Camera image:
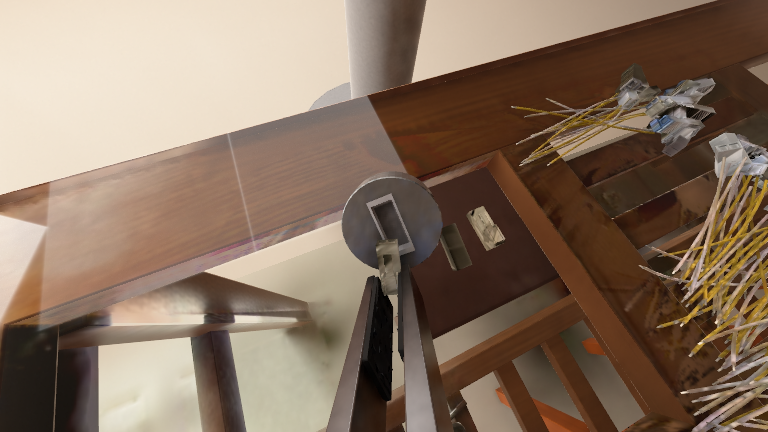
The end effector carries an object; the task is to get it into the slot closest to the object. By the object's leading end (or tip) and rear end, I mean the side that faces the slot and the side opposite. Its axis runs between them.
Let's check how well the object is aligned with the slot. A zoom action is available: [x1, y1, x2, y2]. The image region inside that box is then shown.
[300, 150, 490, 340]
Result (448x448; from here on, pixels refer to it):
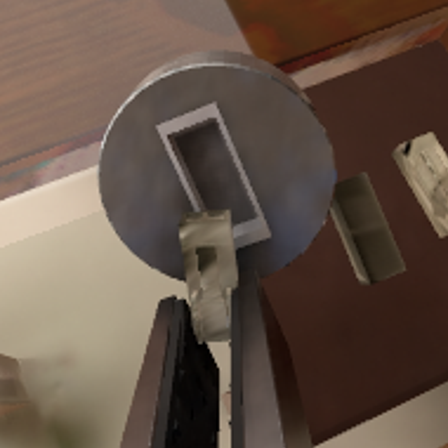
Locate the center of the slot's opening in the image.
x=215, y=182
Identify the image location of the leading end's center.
x=213, y=268
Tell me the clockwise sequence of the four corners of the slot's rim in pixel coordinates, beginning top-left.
x=166, y=135, x=215, y=116, x=262, y=227, x=215, y=244
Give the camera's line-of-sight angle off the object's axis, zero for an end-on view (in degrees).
25°
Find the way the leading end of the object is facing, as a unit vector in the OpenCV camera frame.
[0.09, -0.23, 0.97]
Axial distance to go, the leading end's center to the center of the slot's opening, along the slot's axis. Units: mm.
6.5 mm
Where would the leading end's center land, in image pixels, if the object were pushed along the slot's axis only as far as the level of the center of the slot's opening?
x=214, y=255
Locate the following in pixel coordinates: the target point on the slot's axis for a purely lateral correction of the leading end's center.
x=214, y=192
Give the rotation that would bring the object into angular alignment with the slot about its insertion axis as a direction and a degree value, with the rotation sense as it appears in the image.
anticlockwise 15 deg
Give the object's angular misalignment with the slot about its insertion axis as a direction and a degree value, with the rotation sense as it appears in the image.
clockwise 15 deg
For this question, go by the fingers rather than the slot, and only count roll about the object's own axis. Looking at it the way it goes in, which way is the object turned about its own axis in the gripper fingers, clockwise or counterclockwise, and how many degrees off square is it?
15° clockwise
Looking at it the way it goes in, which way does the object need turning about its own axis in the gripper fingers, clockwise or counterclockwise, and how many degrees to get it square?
15° counterclockwise
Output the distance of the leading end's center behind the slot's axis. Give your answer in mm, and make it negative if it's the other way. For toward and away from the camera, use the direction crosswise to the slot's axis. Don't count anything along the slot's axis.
18.6
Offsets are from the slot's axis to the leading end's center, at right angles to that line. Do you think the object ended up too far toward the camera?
No
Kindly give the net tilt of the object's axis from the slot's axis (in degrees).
5°
